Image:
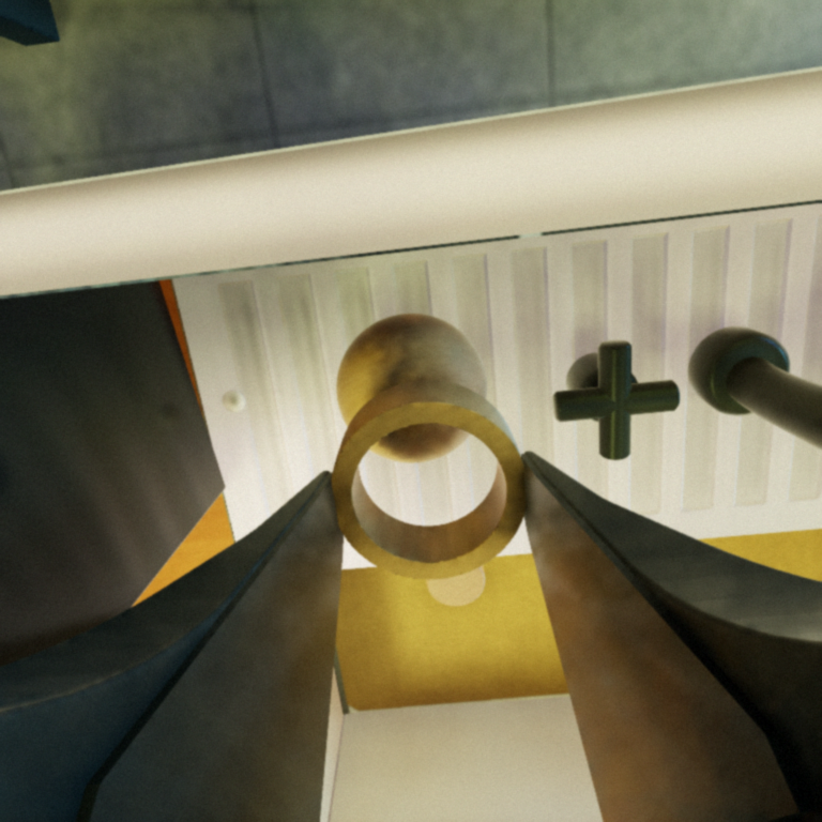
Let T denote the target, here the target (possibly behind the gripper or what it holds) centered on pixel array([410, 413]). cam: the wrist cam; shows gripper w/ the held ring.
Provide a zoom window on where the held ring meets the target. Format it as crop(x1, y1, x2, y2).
crop(320, 310, 580, 570)
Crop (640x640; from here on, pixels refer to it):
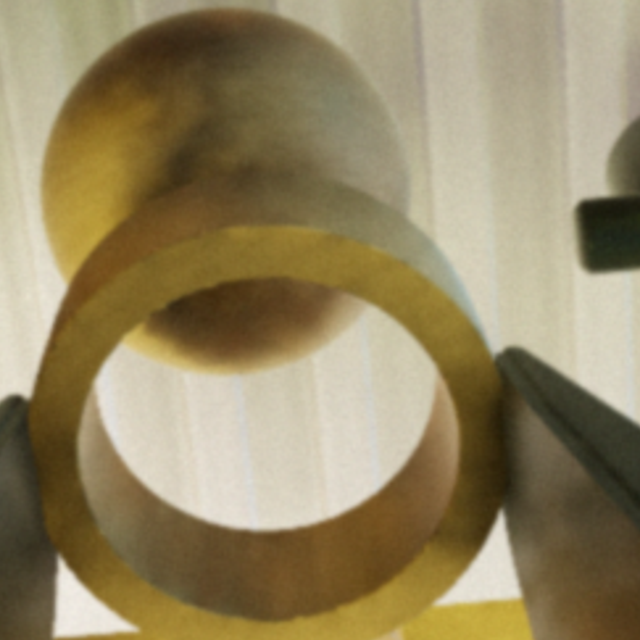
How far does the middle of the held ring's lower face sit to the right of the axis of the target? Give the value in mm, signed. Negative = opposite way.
+4
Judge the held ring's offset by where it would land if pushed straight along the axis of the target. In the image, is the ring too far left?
No
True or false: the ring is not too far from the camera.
False
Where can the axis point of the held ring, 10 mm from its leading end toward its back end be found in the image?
(267, 427)
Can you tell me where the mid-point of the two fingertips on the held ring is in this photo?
(254, 404)
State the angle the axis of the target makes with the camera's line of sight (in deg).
19.7
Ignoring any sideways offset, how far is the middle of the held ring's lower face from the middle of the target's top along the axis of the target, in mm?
10 mm
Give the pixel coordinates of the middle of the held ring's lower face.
(265, 380)
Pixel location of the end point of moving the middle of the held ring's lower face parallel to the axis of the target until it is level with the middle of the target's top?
(264, 339)
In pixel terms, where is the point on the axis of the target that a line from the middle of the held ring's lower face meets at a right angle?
(221, 289)
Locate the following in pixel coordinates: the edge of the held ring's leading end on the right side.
(484, 380)
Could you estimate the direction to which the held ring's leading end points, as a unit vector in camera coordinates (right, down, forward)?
[0.01, -0.33, 0.94]
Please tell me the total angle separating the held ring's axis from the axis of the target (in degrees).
0.3
